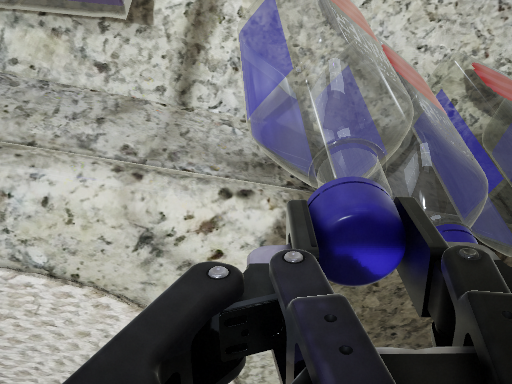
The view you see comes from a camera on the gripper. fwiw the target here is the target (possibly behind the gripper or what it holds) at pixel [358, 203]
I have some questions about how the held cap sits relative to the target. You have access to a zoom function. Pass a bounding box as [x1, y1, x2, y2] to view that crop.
[250, 70, 490, 310]
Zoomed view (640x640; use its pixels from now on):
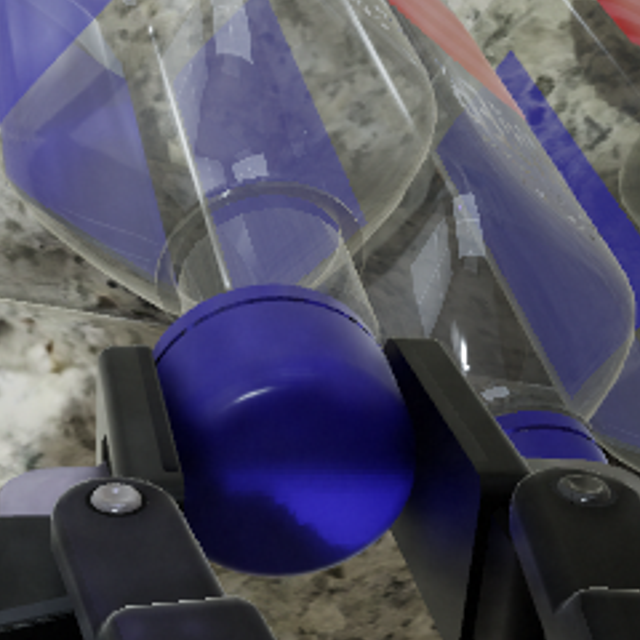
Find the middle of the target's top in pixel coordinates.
(288, 356)
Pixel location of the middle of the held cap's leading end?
(261, 391)
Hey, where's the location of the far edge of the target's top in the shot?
(306, 416)
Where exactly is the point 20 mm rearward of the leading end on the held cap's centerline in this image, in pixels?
(290, 487)
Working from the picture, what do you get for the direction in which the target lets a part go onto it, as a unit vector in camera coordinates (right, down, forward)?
[-0.07, -0.65, 0.75]
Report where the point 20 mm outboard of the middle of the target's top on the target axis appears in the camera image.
(322, 460)
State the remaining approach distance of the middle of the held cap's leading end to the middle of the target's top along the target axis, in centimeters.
1.70 cm
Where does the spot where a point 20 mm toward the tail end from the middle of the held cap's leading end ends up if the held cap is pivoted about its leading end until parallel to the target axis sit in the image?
(297, 512)
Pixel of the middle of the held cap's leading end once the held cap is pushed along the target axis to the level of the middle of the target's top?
(235, 304)
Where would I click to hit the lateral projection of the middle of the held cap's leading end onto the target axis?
(317, 443)
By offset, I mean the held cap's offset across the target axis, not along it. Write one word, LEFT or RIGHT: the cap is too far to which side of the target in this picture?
LEFT
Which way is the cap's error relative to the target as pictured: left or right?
Left
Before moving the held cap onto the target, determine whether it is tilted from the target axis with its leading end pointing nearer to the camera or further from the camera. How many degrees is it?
further, 12 degrees
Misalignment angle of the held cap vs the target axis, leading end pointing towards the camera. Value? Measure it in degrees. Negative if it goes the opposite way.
-12
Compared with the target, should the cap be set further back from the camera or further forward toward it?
Further back
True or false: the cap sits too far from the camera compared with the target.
False
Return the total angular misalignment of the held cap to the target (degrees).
12 degrees
